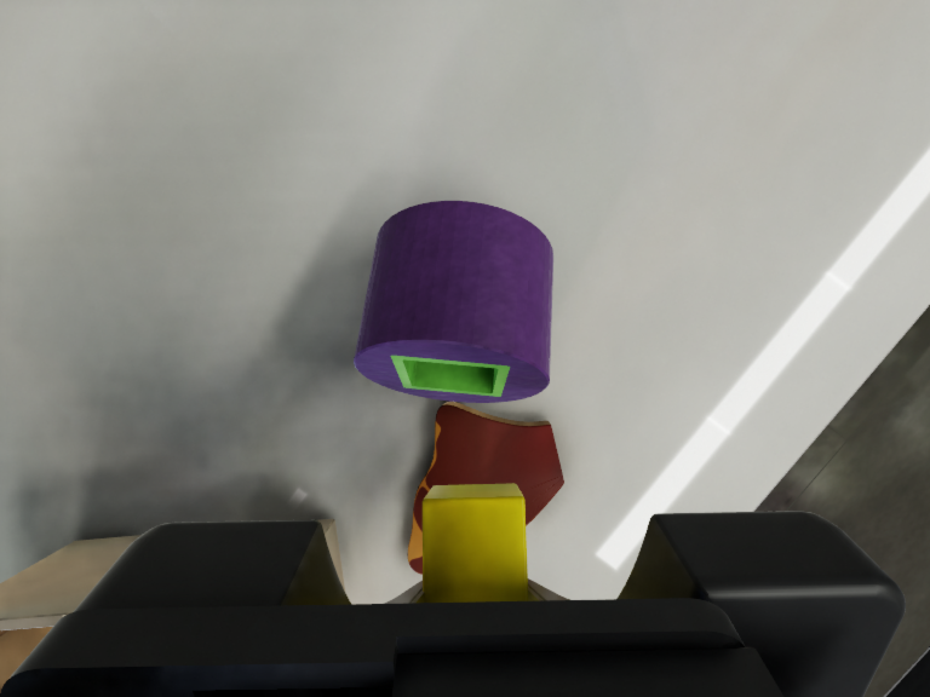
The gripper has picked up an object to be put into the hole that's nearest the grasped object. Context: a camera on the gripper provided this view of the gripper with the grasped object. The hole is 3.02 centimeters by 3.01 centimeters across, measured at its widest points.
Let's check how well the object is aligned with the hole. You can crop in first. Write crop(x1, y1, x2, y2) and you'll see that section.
crop(270, 250, 650, 630)
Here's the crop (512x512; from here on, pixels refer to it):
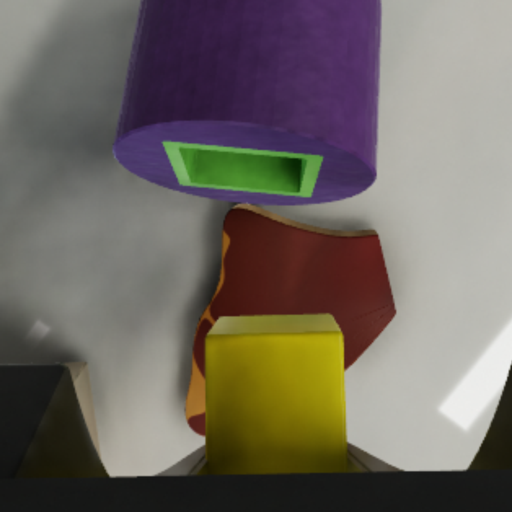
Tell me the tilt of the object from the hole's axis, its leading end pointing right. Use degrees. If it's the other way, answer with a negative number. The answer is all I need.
-7
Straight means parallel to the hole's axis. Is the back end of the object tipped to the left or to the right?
right
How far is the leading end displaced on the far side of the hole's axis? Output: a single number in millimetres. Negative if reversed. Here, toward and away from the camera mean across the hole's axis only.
-2.0
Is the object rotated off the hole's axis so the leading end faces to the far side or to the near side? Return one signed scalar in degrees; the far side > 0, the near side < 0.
-12
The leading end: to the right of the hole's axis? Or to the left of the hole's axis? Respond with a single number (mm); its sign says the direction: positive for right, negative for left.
10.9
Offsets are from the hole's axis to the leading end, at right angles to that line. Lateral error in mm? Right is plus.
10.9 mm
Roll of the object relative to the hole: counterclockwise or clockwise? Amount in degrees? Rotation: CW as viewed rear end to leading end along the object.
2° counterclockwise
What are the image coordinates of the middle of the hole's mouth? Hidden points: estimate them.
(244, 172)
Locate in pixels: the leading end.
(274, 323)
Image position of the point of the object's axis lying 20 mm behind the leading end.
(277, 414)
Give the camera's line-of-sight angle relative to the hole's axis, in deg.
73
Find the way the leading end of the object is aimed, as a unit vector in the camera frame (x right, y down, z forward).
[-0.03, -0.99, 0.16]
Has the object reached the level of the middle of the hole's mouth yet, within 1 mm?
No
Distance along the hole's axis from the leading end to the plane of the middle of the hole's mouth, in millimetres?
36.1 mm
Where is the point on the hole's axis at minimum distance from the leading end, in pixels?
(227, 319)
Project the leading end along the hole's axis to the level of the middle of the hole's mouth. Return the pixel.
(287, 174)
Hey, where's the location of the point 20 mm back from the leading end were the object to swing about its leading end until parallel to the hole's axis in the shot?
(266, 417)
